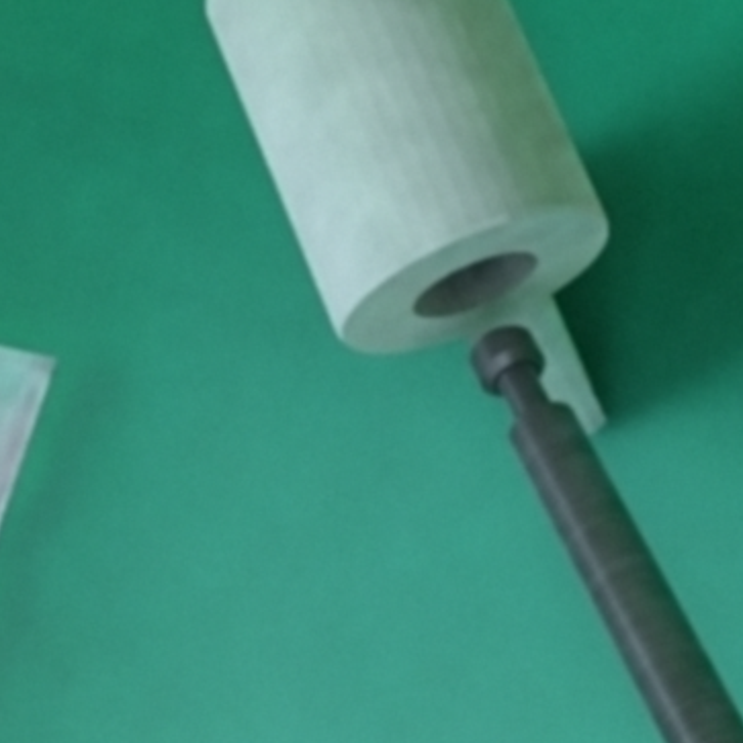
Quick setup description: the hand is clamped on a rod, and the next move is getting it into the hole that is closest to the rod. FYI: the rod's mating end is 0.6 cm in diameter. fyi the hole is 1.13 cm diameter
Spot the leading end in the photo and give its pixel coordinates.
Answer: (498, 344)

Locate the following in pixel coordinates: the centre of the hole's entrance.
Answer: (475, 285)

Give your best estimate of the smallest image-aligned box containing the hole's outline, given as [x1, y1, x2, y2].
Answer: [412, 251, 538, 317]

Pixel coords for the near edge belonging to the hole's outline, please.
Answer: (466, 265)

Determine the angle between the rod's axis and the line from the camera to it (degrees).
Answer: 49 deg

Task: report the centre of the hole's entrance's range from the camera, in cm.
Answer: 17.7 cm

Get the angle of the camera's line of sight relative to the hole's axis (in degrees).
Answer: 71 deg

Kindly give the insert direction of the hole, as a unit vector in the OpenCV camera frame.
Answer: [-0.38, -0.89, 0.26]

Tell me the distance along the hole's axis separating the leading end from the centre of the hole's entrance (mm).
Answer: 3.3 mm

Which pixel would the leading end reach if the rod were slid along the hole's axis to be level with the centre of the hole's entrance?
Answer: (484, 311)

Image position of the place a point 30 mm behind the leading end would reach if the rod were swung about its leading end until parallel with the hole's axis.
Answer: (635, 664)

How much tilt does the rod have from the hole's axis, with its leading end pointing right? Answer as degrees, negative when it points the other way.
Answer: -4

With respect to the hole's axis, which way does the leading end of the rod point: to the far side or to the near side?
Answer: Far side

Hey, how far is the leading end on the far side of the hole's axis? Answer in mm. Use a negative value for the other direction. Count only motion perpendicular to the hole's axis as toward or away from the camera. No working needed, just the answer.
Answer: 7.4

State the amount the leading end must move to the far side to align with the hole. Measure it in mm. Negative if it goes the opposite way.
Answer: -7.4
